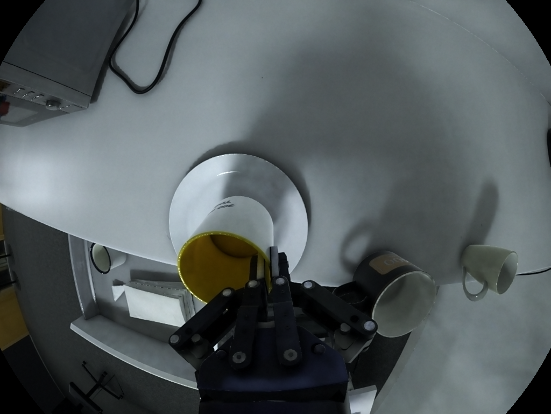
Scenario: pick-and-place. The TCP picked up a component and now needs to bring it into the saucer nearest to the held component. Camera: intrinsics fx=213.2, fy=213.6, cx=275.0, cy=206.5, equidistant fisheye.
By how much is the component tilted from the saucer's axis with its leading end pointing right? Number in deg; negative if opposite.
-3
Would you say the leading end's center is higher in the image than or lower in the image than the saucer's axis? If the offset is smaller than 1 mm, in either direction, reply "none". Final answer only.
higher
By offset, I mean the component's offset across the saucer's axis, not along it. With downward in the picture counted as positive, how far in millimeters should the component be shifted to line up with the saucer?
+4.0 mm
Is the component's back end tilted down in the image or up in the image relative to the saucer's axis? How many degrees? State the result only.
15° down
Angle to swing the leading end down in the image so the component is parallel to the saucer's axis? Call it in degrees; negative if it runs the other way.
15
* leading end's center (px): (240, 227)
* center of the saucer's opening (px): (233, 228)
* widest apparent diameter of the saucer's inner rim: 139 px
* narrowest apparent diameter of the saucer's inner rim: 132 px
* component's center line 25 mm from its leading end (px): (236, 237)
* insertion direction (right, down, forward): [0.04, -0.08, 1.00]
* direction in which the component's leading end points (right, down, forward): [0.00, -0.34, 0.94]
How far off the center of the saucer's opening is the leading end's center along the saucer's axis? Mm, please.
Can't tell exactly at this size: probably 2 to 31 mm. A closer look would settle it.
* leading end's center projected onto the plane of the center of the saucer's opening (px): (242, 225)
